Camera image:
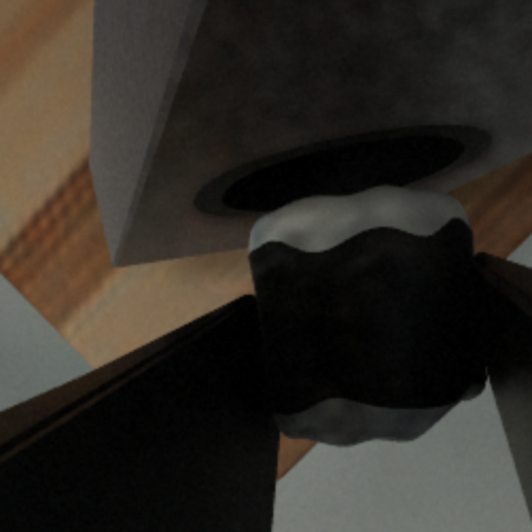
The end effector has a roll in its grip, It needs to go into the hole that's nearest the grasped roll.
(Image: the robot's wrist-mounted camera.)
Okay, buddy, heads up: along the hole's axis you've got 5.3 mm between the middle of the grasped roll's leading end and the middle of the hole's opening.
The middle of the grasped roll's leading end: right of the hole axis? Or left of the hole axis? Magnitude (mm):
right, 1 mm
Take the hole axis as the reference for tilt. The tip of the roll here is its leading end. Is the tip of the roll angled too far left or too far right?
Too far right
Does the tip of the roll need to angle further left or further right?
Further left
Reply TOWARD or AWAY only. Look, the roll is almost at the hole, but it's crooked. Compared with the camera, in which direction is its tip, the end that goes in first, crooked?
AWAY
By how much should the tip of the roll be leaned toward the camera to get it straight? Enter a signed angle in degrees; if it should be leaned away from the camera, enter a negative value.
6°
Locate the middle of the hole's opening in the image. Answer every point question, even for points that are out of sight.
(343, 179)
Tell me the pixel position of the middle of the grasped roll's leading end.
(354, 210)
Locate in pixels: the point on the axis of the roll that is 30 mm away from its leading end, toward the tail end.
(378, 405)
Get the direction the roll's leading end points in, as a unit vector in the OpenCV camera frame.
[-0.12, -0.99, 0.08]
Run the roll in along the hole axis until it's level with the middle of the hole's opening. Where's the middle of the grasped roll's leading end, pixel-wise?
(347, 177)
